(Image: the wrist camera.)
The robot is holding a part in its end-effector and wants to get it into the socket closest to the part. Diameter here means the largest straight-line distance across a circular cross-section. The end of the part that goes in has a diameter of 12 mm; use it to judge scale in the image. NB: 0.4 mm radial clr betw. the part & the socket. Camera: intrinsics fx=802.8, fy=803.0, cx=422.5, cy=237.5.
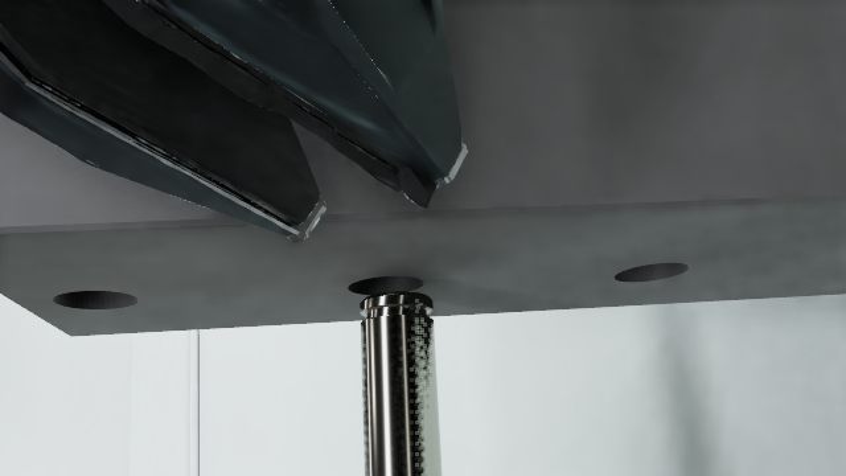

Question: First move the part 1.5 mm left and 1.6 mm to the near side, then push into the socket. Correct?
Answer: No. That move goes the wrong way. Move the part 1.5 mm left and 1.6 mm to the far side. Then guide it straight in.
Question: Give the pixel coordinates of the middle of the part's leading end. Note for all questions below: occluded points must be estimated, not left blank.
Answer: (396, 299)
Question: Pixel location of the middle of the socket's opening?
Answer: (386, 286)
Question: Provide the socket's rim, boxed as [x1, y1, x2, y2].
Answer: [348, 276, 424, 295]
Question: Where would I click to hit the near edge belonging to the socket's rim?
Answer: (385, 276)
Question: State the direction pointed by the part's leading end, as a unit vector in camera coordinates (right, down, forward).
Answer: [-0.05, -0.95, 0.30]
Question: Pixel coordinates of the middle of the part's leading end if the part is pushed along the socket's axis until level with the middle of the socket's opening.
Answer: (395, 283)
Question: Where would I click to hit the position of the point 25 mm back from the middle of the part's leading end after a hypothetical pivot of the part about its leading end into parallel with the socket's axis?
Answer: (407, 456)
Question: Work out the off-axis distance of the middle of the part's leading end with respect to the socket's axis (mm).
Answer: 2.2 mm
